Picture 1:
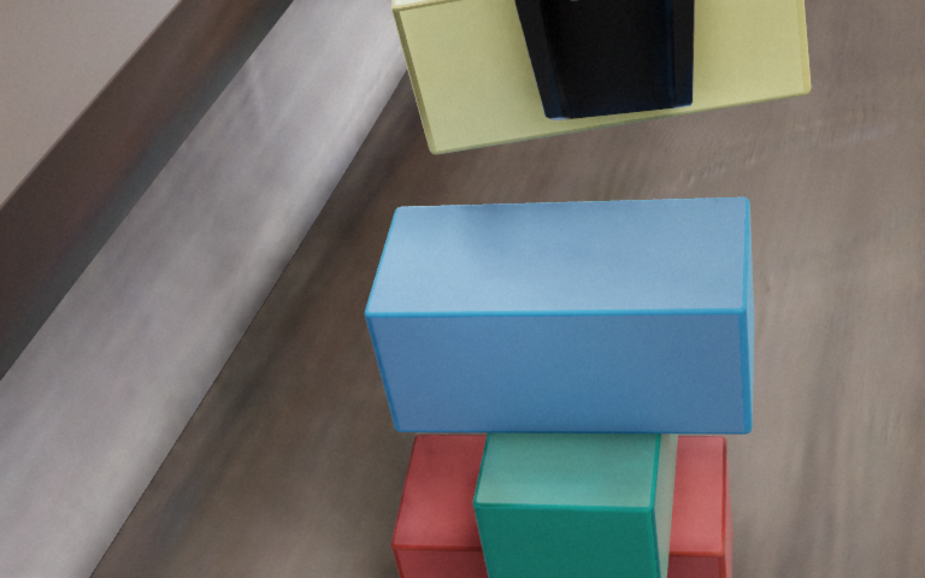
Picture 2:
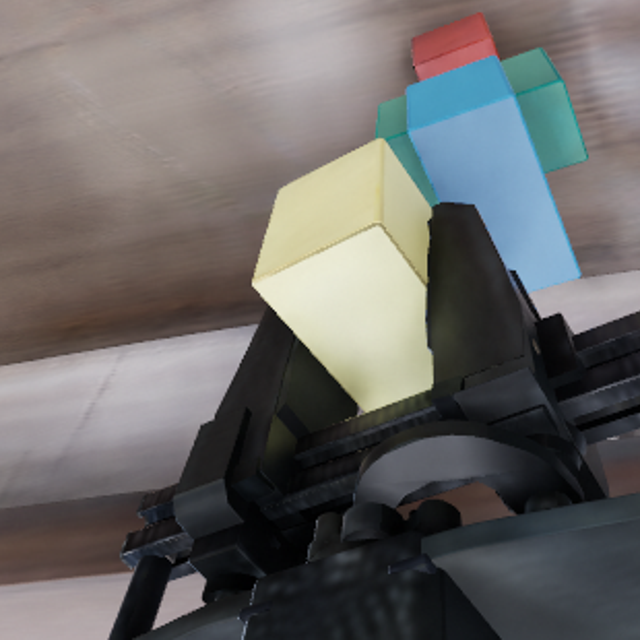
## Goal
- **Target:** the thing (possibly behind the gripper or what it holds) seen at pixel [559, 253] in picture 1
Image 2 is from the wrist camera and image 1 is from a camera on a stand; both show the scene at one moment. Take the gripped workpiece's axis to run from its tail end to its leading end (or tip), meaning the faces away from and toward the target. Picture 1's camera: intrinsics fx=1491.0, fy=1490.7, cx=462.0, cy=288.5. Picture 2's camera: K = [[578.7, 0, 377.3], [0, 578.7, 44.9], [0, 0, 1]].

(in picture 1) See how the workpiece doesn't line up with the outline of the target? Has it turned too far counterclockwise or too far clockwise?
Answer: counterclockwise

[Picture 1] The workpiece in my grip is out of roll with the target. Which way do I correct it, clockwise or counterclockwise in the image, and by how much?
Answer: Clockwise, by 8.0°.

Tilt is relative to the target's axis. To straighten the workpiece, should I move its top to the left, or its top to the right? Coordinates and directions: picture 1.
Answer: Top to the right

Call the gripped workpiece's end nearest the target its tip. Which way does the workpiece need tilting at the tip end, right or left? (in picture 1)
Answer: Left

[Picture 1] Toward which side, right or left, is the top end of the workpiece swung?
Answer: left

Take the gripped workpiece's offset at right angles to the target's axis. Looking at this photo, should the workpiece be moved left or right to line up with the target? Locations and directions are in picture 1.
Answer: It should be moved left.

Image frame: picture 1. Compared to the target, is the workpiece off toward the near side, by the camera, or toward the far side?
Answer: Toward the far side, 23.8 mm.

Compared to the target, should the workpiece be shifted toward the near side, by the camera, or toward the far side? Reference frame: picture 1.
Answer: Toward the near side, 23.8 mm.
